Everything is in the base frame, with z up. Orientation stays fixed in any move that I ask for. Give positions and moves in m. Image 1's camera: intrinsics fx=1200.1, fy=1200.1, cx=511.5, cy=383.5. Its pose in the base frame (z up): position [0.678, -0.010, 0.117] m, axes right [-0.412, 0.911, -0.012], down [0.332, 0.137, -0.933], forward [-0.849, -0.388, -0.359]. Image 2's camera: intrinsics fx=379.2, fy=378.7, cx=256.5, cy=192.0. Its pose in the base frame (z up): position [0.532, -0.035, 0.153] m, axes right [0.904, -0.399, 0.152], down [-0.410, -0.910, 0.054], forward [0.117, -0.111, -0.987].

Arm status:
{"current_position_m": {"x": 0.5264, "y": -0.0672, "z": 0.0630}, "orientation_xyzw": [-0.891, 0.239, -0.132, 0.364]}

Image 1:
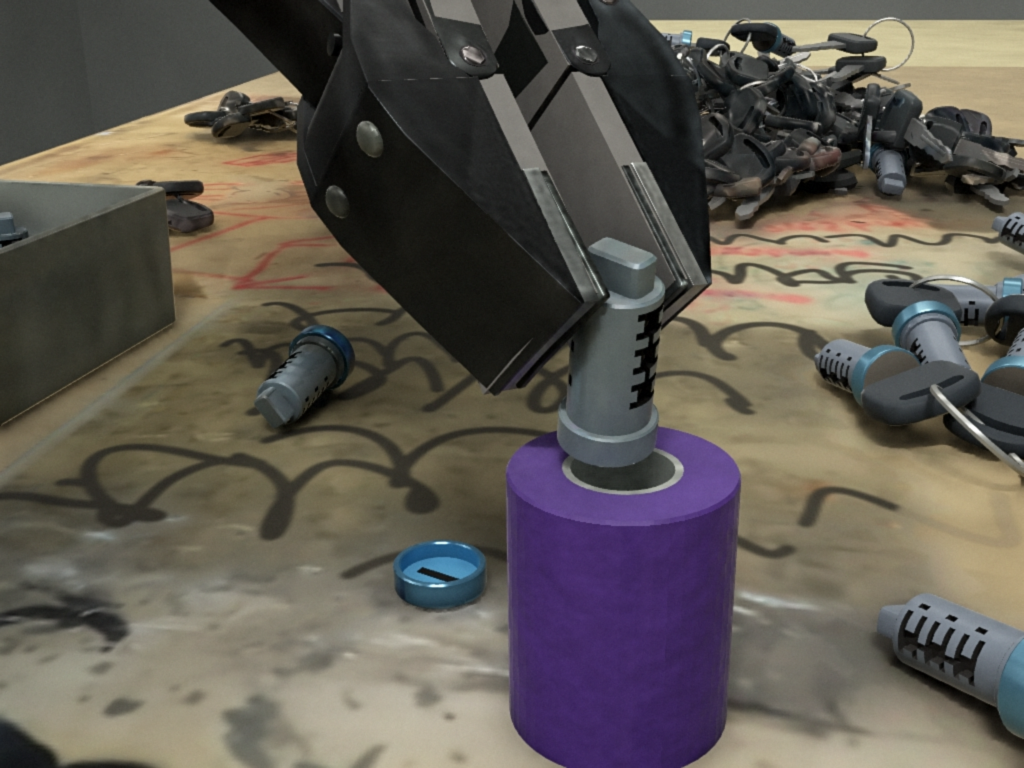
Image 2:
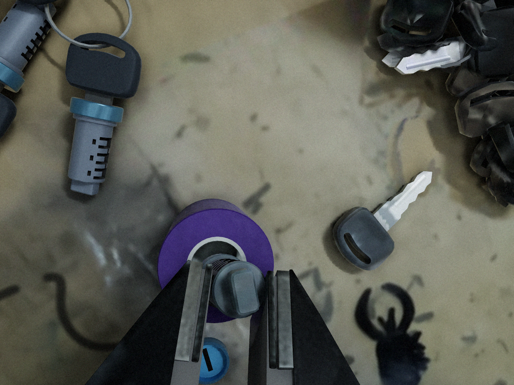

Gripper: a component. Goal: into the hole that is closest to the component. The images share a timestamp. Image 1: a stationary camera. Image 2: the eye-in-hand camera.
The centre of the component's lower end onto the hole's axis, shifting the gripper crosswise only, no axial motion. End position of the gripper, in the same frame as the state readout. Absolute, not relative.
{"x": 0.5268, "y": -0.0644, "z": 0.0630}
